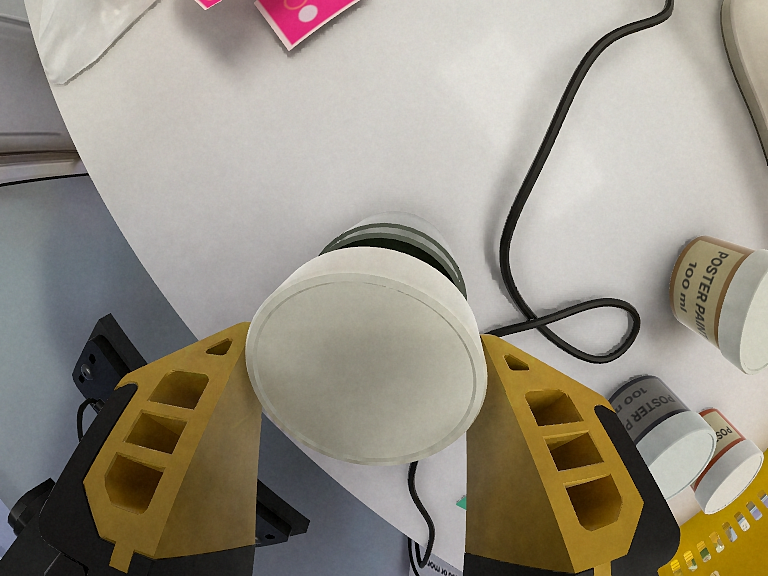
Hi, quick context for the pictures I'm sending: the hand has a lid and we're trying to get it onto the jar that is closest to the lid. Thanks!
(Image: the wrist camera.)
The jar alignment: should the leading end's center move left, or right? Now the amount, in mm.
0.1 mm right
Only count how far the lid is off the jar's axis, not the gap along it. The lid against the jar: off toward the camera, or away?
away
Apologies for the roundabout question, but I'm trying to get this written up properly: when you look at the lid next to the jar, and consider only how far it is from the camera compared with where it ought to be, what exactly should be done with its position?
Move it closer to the camera
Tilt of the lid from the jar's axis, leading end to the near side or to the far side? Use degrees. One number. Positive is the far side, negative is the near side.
-5.2
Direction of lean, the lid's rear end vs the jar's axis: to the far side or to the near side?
Far side
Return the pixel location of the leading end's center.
(370, 352)
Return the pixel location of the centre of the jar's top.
(380, 319)
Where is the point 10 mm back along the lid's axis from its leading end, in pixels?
(363, 375)
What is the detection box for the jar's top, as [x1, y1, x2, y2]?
[297, 232, 467, 391]
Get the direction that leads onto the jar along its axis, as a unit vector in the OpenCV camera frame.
[0.10, -0.30, 0.95]
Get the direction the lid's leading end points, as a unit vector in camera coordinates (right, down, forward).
[0.13, -0.38, 0.92]
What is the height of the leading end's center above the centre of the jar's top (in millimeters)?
12.4
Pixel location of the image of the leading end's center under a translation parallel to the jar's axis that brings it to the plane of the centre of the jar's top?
(376, 331)
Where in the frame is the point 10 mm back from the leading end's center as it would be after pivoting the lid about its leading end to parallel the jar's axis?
(363, 372)
